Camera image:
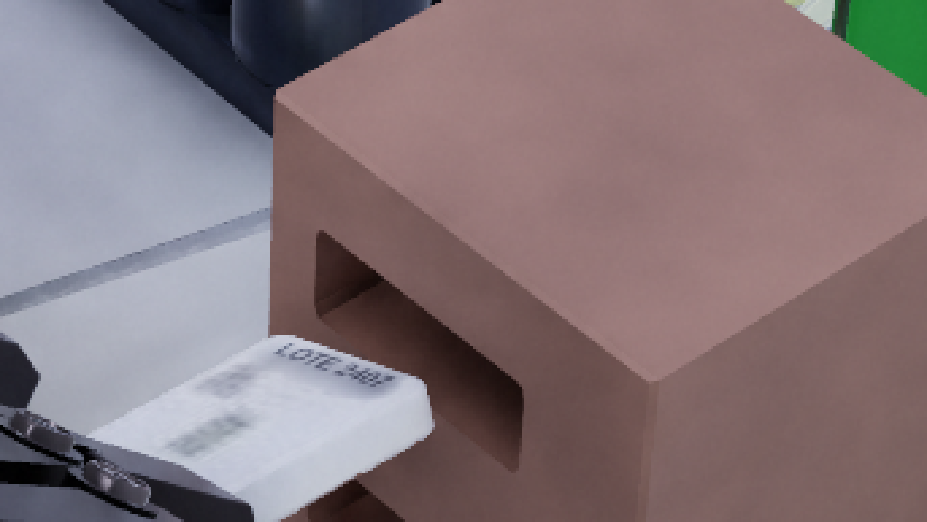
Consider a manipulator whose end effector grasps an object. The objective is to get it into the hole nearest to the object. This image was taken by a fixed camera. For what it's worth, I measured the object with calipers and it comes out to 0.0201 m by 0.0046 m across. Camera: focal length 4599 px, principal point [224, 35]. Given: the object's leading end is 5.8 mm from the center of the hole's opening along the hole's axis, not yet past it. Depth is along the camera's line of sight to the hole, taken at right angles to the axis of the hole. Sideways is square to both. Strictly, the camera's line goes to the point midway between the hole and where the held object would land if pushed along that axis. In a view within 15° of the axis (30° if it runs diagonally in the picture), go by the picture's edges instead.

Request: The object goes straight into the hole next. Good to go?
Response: Not yet. Turn the object 22° clockwise, as seen from its back end. Then slide it straight in.

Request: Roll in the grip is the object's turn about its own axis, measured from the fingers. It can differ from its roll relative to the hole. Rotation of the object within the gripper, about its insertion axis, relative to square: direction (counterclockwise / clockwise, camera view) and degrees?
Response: counterclockwise, 15°

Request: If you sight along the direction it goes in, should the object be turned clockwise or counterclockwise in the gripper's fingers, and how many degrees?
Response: Clockwise, 15 degrees
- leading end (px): [360, 378]
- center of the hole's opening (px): [416, 350]
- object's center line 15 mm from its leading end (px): [222, 455]
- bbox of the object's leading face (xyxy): [279, 328, 444, 430]
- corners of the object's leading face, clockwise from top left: [279, 328], [433, 379], [444, 430], [290, 377]
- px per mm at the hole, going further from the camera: 6.1
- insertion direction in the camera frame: [0.76, -0.40, 0.51]
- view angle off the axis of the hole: 59°
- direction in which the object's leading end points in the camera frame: [0.76, -0.37, 0.53]
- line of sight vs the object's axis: 58°
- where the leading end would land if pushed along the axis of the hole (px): [412, 347]
